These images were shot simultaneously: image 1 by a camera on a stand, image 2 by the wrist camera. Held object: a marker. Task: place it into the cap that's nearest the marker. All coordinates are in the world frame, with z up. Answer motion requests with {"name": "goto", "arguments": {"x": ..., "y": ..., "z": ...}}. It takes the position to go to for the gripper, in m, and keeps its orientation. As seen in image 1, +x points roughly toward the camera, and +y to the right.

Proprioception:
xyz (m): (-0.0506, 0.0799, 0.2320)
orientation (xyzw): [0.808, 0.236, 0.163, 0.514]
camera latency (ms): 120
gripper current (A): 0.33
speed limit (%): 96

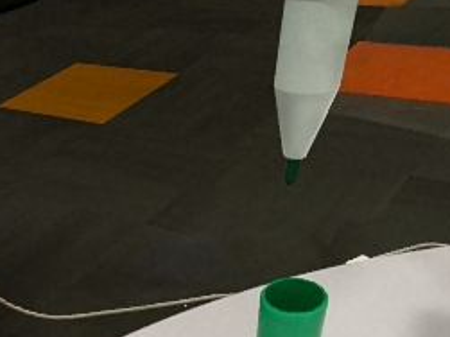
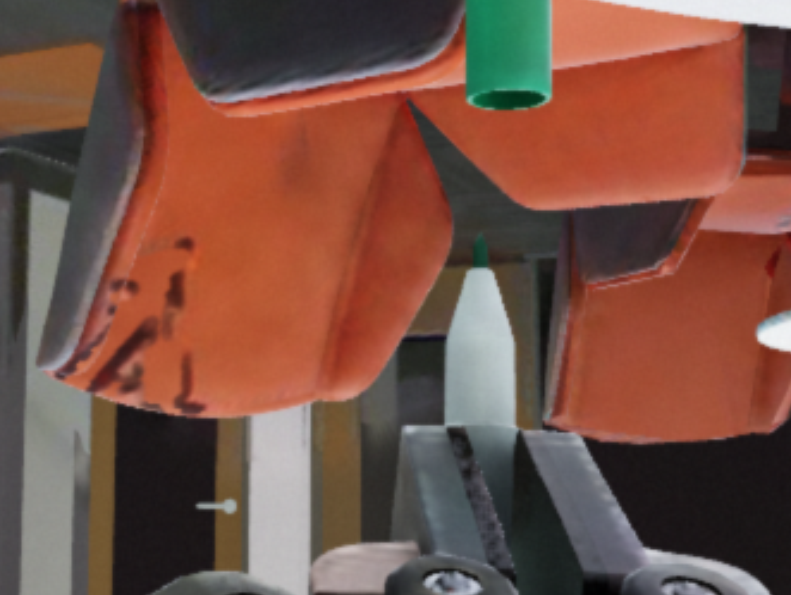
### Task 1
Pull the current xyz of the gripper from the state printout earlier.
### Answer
(-0.0506, 0.0799, 0.2320)
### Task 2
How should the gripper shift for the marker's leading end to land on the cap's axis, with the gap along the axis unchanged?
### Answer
{"name": "goto", "arguments": {"x": -0.0480, "y": 0.0823, "z": 0.2320}}
